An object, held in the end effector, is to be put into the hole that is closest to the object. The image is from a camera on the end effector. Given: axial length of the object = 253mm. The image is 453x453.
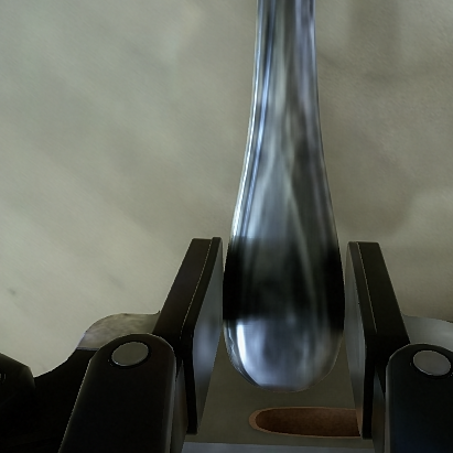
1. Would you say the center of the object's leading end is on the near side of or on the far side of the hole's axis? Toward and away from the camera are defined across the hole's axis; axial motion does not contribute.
far side
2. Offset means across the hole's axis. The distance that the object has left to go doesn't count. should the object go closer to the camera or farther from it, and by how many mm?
closer to the camera, 1.3 mm
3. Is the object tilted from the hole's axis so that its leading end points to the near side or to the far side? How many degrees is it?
near side, 3 degrees
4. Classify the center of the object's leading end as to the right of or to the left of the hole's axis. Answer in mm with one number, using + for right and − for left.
-9.9
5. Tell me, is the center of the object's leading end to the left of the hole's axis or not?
yes
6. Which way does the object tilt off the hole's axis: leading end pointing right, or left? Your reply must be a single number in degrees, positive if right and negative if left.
-1
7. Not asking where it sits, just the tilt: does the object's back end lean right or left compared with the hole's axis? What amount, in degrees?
right, 1 degree
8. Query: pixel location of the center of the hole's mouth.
(323,421)
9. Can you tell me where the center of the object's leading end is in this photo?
(281,391)
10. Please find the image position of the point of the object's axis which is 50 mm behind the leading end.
(285,179)
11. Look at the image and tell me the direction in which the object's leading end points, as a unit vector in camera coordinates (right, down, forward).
[-0.01, 0.99, 0.13]
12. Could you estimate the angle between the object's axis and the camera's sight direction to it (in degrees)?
61 degrees
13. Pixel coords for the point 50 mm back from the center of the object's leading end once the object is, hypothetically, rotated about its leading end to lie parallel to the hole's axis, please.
(282,181)
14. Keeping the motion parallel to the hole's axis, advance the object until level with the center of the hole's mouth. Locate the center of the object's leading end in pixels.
(281,416)
